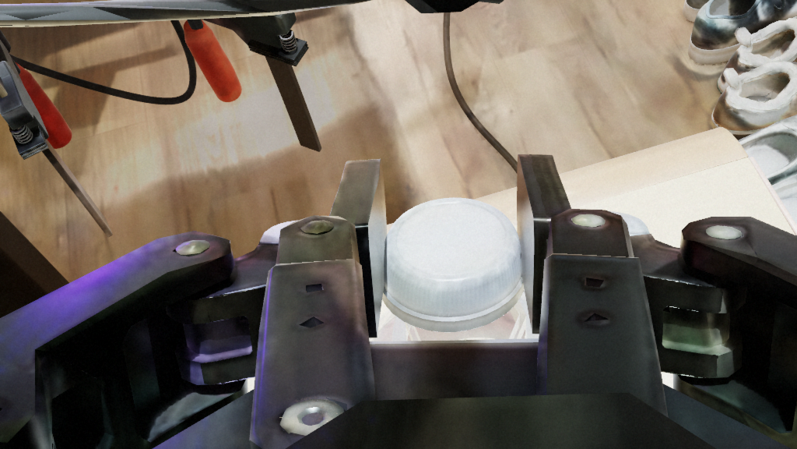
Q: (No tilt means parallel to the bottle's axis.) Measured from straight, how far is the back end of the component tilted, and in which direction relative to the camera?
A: 18°, away from the camera
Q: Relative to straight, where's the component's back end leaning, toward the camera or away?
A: It's leaning away from the camera.
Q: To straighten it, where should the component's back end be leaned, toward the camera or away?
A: It should be leaned toward the camera.
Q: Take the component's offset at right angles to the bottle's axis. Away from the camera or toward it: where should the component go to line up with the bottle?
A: Toward it
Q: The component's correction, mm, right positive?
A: 2 mm
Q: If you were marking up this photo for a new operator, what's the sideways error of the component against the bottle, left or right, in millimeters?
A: Left, 2 mm
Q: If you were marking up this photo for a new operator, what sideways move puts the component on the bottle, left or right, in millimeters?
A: Right, 2 mm
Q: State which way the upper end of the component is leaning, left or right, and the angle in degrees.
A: Right, 3 degrees
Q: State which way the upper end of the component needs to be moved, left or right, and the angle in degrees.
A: Left, 3 degrees
